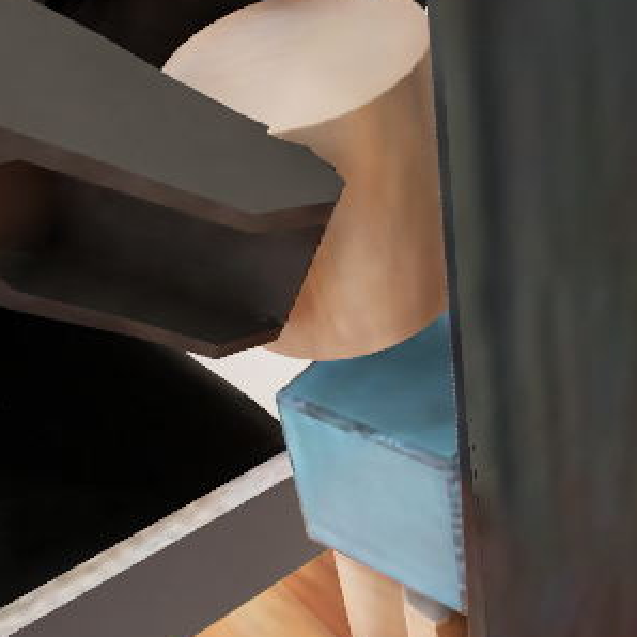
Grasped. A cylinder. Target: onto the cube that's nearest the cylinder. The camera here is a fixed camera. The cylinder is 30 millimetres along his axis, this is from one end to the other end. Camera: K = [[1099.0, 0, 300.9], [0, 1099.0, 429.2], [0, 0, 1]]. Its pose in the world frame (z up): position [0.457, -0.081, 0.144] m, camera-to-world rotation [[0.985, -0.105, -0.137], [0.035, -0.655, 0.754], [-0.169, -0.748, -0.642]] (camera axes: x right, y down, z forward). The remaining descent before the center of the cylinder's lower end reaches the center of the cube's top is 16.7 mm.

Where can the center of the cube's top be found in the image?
(425,363)
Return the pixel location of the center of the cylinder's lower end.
(347,278)
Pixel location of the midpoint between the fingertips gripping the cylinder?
(353,159)
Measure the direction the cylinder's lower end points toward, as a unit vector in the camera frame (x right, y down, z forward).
[0.23, 0.68, 0.70]
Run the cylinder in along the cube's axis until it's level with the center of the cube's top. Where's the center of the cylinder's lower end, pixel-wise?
(365,384)
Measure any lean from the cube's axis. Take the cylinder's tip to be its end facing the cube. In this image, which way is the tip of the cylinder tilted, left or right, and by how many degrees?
Right, 3 degrees
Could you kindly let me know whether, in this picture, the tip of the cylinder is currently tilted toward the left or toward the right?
The tip is tilted toward the right.
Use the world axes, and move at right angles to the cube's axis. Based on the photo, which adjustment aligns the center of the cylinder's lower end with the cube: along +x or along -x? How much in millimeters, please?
8 mm +x
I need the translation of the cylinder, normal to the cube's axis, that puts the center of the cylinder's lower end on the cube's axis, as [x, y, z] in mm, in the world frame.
[8.1, 3.2, 0.0]
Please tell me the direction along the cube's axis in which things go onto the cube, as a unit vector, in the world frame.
[0.00, 0.00, -1.00]
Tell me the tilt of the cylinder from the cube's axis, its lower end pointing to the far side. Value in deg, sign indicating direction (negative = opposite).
5
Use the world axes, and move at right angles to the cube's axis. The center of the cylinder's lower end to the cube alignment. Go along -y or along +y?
+y
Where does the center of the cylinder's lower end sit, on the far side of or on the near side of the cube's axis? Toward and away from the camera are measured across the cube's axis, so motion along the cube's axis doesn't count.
near side
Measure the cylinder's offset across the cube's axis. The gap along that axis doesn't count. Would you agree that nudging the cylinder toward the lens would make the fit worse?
Yes
